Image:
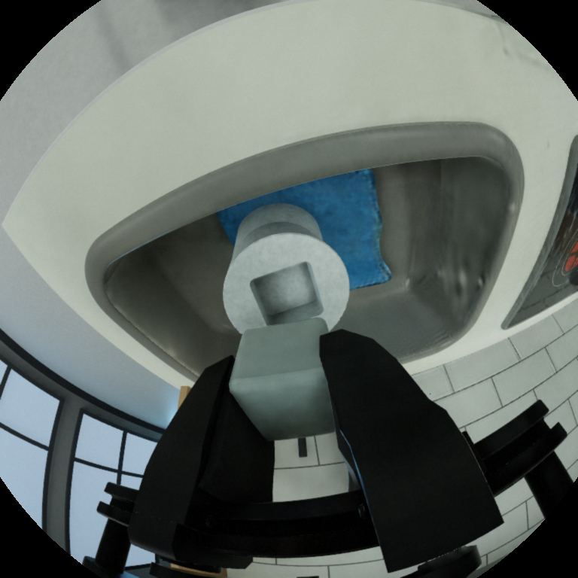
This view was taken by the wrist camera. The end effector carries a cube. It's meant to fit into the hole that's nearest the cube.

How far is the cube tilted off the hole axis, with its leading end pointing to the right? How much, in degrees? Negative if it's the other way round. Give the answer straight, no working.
6
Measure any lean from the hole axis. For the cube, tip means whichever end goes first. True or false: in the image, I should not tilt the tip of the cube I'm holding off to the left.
False
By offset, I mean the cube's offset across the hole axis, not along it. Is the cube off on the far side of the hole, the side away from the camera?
Yes
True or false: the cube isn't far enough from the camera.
False
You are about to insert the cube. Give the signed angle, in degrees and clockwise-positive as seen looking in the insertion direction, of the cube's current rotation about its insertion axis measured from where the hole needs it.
+6°
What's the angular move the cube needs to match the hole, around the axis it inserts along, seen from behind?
6 degrees counterclockwise
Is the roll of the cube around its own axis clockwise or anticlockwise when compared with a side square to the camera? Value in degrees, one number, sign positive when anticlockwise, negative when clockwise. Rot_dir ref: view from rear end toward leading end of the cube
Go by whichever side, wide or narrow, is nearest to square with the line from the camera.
10
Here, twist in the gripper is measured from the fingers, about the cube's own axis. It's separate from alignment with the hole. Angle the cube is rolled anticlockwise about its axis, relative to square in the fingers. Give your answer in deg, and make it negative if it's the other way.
-8
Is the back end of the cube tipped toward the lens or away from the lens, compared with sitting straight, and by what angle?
Toward the lens, 2°
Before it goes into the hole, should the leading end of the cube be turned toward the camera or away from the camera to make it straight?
toward
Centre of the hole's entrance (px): [288, 298]
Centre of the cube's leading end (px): [290, 353]
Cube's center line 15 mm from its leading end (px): [291, 388]
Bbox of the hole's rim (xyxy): [247, 259, 324, 332]
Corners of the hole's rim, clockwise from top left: [247, 281], [309, 259], [324, 313], [269, 332]
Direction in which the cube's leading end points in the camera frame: [-0.01, -0.39, 0.92]
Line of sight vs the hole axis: 27°
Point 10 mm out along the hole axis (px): [291, 308]
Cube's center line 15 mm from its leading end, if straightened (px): [297, 388]
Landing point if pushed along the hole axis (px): [279, 302]
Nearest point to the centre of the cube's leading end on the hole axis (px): [302, 346]
